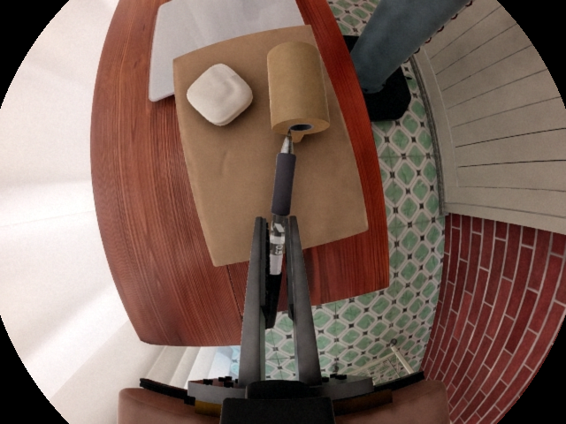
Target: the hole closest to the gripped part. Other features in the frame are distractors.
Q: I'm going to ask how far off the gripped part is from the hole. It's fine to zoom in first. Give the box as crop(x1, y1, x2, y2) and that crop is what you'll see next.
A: crop(230, 110, 330, 210)
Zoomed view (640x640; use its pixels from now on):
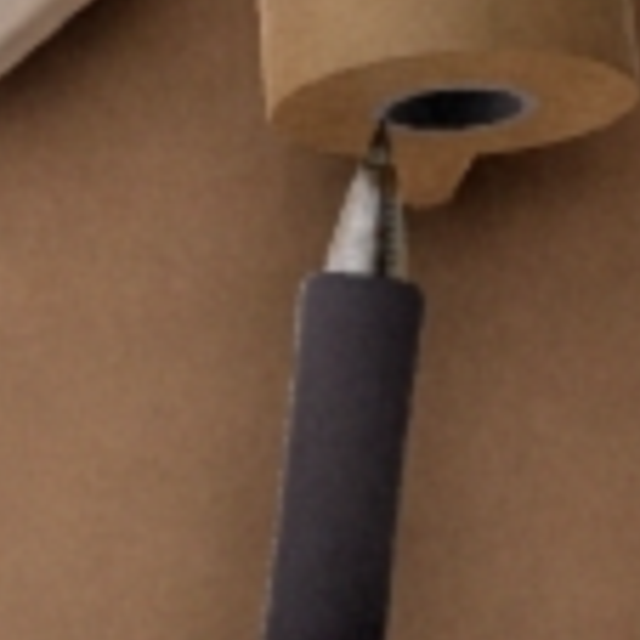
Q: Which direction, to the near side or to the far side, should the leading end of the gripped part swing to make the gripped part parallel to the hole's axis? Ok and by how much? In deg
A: 3° to the far side
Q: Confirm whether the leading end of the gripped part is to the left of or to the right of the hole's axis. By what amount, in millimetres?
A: 7 mm left
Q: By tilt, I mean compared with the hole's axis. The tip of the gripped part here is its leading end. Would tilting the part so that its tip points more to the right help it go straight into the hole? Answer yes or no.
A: no
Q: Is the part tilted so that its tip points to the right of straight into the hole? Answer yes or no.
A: yes
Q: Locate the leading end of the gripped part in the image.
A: (383, 116)
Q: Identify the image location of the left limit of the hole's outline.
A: (385, 115)
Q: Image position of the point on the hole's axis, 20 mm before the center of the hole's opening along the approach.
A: (472, 311)
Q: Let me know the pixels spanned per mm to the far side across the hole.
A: 2.9
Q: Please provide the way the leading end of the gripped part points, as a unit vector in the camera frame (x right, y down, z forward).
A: [0.11, -0.98, -0.18]
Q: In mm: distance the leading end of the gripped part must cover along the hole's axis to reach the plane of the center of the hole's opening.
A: 1 mm
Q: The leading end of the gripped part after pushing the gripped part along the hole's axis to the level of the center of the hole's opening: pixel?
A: (383, 111)
